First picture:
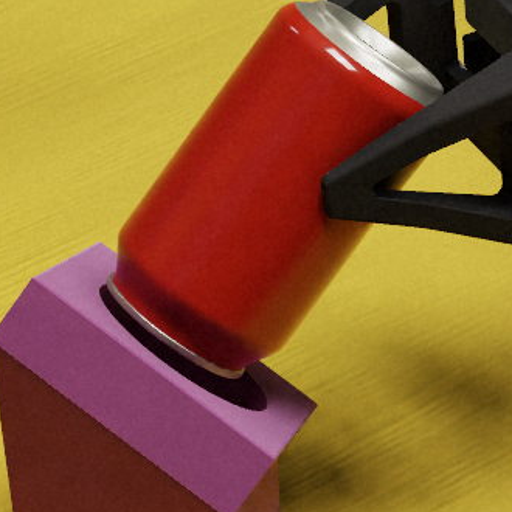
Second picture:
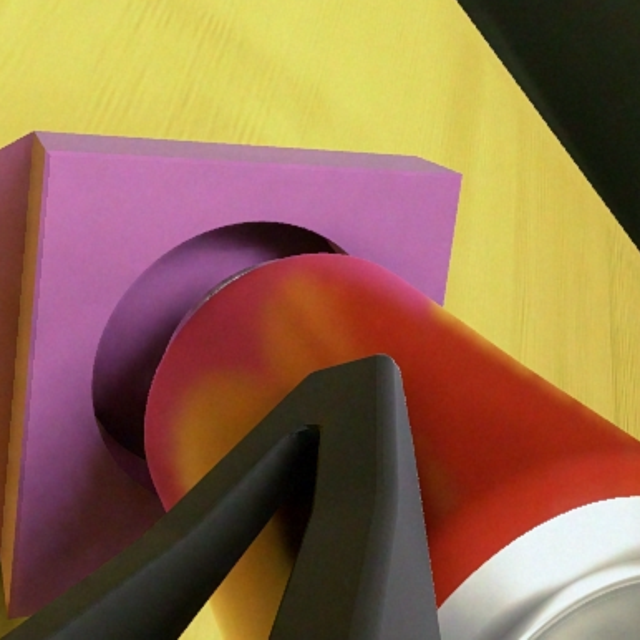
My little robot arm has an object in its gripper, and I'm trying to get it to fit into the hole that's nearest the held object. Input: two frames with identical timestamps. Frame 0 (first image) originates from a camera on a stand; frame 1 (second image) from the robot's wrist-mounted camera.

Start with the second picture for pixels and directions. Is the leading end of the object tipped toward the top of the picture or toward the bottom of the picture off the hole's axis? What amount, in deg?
0°
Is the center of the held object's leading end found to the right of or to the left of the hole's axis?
Right
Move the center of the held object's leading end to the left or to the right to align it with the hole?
Left
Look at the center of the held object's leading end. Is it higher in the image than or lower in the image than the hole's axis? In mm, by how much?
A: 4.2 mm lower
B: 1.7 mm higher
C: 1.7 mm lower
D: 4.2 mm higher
C
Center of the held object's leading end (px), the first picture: [172, 329]
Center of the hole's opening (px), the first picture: [183, 346]
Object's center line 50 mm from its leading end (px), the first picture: [262, 206]
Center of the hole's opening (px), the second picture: [248, 367]
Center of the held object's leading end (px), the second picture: [279, 373]
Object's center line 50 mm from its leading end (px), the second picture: [372, 484]
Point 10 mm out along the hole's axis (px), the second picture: [262, 385]
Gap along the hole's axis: 2.3 mm
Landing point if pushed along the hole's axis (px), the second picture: [275, 369]
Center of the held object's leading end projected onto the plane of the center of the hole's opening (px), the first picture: [168, 334]
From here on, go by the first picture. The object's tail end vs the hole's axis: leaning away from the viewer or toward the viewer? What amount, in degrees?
0°
